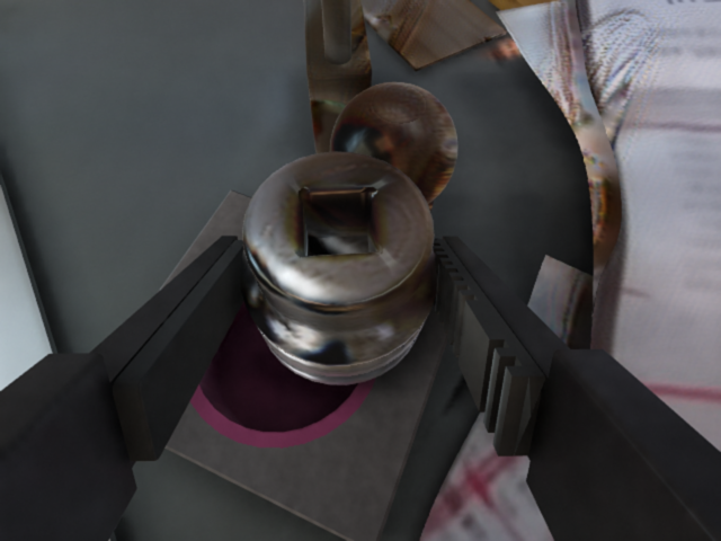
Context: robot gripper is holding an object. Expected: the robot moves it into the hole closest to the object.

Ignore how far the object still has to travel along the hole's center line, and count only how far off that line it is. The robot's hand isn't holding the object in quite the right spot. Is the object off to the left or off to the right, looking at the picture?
It's off to the right.
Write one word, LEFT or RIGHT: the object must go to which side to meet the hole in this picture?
LEFT
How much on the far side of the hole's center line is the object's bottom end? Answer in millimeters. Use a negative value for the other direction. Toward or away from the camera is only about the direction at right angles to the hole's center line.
5
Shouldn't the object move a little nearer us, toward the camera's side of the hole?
Yes
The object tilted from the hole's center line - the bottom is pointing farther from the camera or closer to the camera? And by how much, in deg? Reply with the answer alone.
0°
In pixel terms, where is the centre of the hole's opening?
(282, 338)
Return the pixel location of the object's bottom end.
(341, 302)
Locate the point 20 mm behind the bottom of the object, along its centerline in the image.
(340, 267)
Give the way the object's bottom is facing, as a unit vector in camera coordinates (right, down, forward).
[-0.03, 0.46, 0.89]
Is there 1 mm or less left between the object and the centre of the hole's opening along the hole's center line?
Yes
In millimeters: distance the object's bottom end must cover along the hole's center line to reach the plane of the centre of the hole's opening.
1 mm
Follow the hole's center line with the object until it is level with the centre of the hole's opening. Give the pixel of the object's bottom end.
(341, 303)
